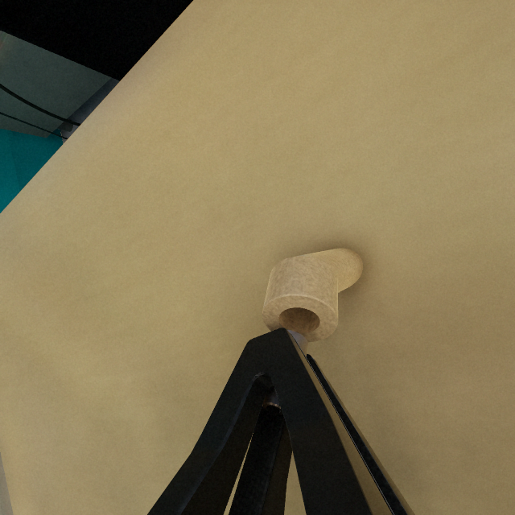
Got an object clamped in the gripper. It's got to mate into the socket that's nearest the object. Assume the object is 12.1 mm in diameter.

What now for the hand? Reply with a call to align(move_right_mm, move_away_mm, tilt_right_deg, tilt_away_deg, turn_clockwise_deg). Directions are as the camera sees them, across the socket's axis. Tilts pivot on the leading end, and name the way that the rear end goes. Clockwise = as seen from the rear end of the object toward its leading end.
align(2.0, -6.6, 6, -2, 0)
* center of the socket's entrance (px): (299, 320)
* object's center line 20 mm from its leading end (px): (276, 397)
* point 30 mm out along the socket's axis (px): (289, 416)
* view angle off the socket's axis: 53°
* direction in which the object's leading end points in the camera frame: [0.28, -0.68, 0.68]
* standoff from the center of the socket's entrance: 2.7 mm
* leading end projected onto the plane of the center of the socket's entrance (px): (291, 331)
